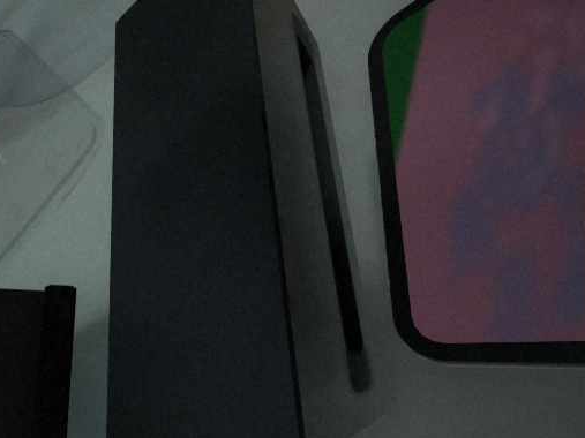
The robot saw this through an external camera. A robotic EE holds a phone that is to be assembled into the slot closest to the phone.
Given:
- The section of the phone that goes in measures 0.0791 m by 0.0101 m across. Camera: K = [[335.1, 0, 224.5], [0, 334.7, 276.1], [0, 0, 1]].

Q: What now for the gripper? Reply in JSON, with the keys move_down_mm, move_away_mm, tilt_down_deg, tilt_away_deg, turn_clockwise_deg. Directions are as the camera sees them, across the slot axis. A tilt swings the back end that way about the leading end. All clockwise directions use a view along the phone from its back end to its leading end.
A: {"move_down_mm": -5.5, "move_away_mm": -3.2, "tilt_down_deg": 0, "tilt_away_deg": 9, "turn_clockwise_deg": -3}
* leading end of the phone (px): (383, 184)
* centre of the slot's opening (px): (327, 179)
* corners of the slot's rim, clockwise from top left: (295, 31), (313, 60), (364, 353), (348, 354)
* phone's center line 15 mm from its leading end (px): (463, 158)
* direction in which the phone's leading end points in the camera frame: [-0.71, 0.16, 0.69]
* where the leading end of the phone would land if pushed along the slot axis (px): (337, 200)
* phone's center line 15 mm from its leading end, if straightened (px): (463, 157)
